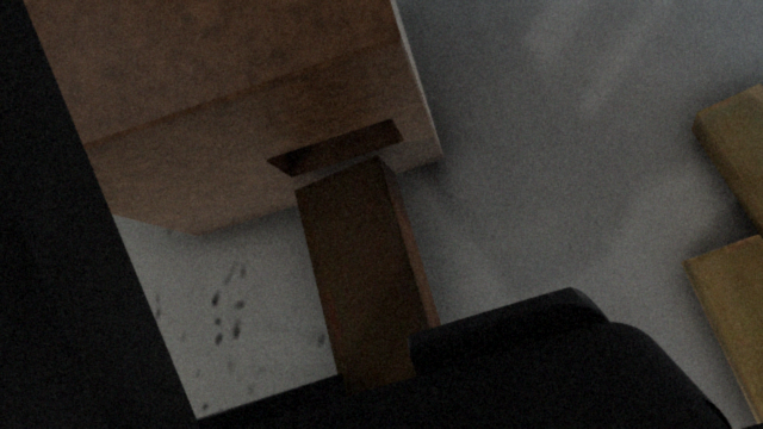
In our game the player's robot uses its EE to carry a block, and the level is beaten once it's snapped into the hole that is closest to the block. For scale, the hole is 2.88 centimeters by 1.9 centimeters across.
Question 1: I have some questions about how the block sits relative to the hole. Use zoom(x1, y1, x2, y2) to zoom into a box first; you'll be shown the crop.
zoom(200, 79, 550, 429)
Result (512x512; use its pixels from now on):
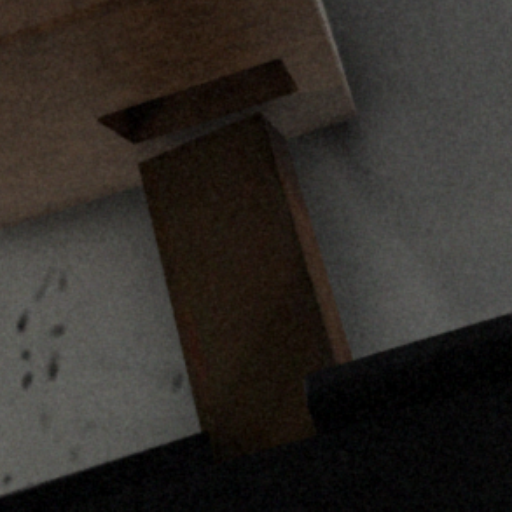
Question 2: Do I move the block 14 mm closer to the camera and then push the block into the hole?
Not yet. Swing the block's tail end 12° farther from the camera, pivoting on its leading end. Twist it 7° clockwise, as seen from its tail end. Then make that move, and guide it straight in.
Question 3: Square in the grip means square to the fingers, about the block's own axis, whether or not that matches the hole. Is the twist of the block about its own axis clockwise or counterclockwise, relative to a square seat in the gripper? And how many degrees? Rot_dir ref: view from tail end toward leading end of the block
counterclockwise, 8°
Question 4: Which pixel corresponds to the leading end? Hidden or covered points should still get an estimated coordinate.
(212, 149)
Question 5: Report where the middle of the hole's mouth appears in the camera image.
(201, 104)
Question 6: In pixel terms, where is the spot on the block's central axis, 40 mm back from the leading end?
(277, 378)
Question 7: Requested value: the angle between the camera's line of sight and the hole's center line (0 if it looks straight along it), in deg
73°
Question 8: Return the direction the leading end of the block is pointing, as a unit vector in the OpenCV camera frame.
[-0.26, -0.88, 0.39]
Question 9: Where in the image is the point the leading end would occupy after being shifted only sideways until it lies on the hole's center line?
(208, 127)
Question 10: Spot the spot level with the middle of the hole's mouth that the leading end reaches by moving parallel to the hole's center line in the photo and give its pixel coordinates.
(206, 128)
